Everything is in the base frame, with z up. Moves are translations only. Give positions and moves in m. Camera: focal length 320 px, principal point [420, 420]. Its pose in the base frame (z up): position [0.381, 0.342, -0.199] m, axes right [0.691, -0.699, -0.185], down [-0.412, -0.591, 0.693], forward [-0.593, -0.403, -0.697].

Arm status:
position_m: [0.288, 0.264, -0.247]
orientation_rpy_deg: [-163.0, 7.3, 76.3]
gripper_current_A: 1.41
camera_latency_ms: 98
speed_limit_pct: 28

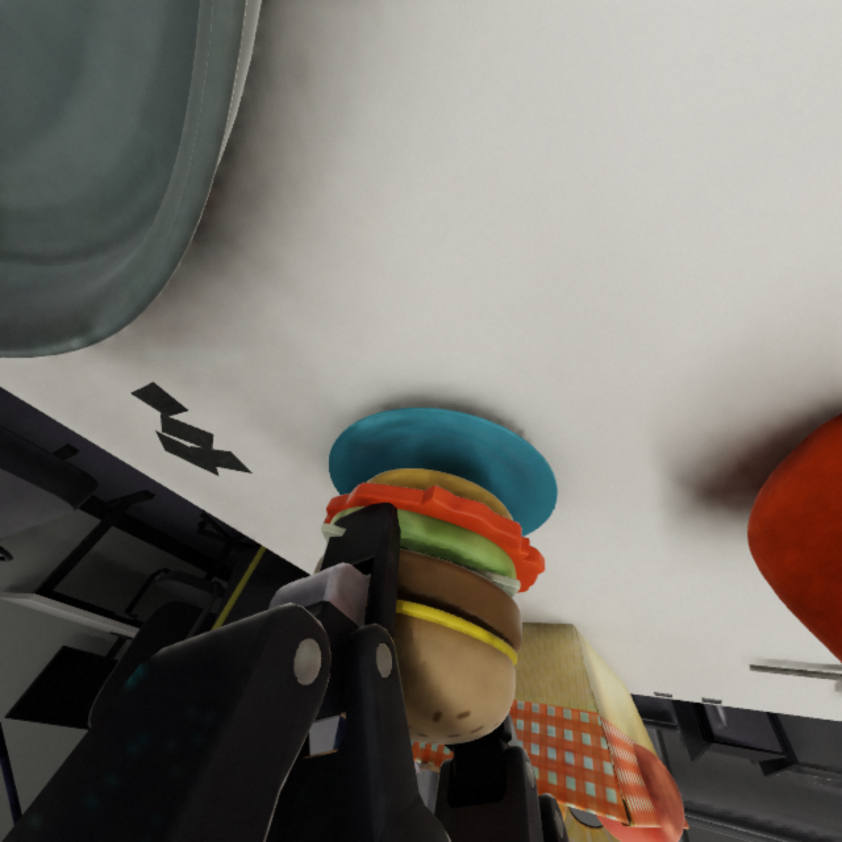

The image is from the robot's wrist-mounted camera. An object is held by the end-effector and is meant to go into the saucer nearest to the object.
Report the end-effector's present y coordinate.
0.264
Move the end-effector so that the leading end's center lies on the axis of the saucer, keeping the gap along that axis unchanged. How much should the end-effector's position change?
[-0.004, -0.003, 0.000]
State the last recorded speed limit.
28%
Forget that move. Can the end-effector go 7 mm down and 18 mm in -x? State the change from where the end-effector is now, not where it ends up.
[-0.018, 0.000, -0.007]
